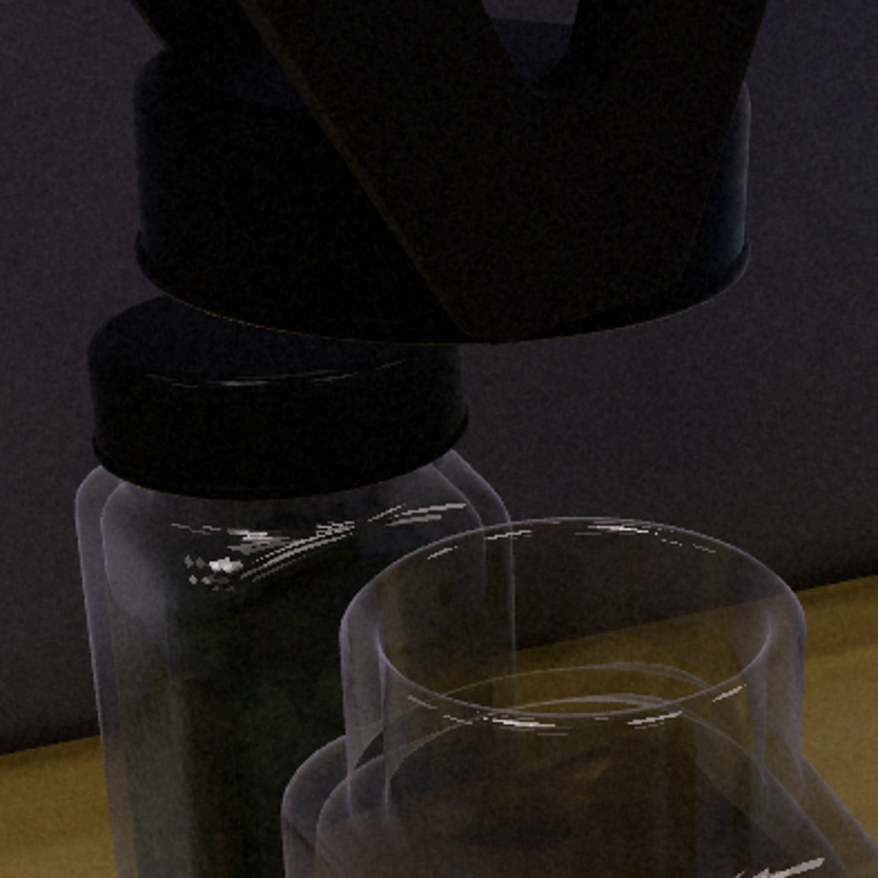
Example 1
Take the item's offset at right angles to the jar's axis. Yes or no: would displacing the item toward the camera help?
No
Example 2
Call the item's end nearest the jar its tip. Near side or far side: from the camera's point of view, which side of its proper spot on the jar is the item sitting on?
Near side
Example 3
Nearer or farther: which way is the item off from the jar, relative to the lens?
Nearer
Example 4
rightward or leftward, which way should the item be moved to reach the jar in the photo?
rightward
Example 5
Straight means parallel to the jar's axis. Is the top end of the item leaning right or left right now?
Right
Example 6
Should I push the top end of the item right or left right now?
Left
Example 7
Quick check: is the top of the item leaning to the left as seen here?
No.
